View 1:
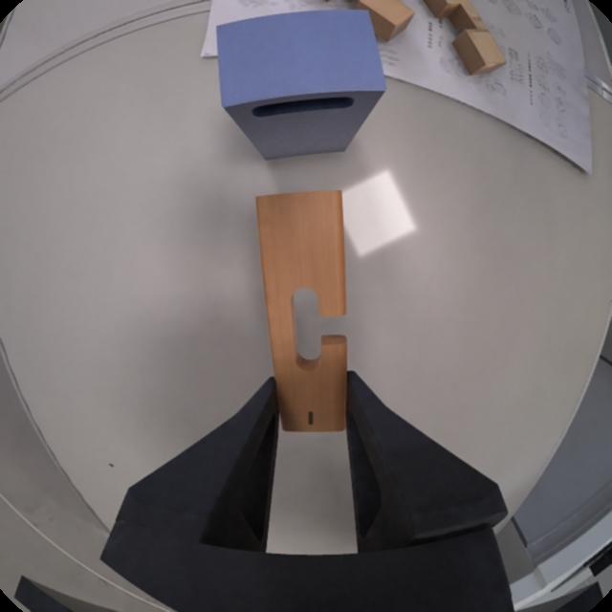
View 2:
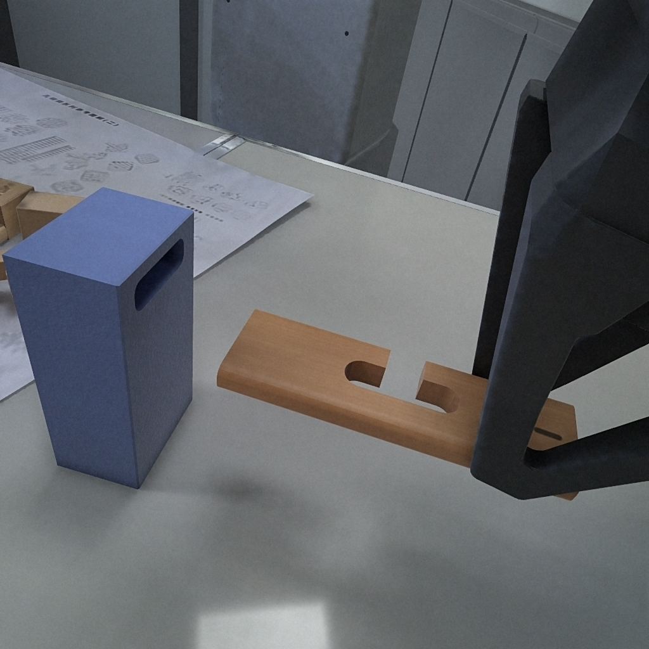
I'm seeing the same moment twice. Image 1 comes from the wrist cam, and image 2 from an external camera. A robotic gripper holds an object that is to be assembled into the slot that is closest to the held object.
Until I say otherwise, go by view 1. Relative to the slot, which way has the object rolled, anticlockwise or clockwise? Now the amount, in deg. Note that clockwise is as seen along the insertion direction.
5° anticlockwise
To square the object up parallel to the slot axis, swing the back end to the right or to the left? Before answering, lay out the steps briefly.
Leading end at (298, 193)
50 mm back along its center line: (308, 337)
If it were straight, that would be at (315, 336)
The difference has a component of 7.8 px to the left
At about 2.78 px/mm, that's 7.8 / 2.78 = 2.8 mm
Its back end leans asin(2.8 / 50) = 3° that way, so its leading end points to the right
=> Right
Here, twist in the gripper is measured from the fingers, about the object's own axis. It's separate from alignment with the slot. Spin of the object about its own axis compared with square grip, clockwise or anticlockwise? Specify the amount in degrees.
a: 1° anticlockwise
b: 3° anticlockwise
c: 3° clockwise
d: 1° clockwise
b
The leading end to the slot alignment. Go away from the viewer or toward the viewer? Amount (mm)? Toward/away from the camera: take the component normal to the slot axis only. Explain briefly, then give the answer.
View 1: leading end at (298, 193), slot at (303, 105)
View 2: leading end at (238, 345), slot at (161, 272)
Let g be the gap along the axis, d the offset away from view 1's camera, and s the offset to the right in view 1
s ≈ -4.7 mm
In view 1 it looks 27.9 mm out along the axis: 0.93 g + 0.37 d + 0.01 s = 27.9
In view 2 it looks 14.0 mm across the axis (down is positive): 0.79 d - 0.62 s = 14.0
Solving: g = 24.5 mm, d = 14.0 mm
=> 14.0 mm toward
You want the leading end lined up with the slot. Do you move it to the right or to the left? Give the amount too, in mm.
4.7 mm right
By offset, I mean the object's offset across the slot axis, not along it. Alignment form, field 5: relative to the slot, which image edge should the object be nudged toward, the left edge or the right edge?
Right edge
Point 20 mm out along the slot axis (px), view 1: (311, 171)
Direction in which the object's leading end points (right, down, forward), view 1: [-0.06, -0.95, -0.31]
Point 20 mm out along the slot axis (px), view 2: (231, 291)
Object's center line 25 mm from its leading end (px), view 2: (323, 372)
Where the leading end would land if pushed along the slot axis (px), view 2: (155, 322)
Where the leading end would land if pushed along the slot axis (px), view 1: (289, 122)
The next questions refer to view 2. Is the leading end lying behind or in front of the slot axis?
Behind
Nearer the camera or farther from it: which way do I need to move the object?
Nearer the camera.
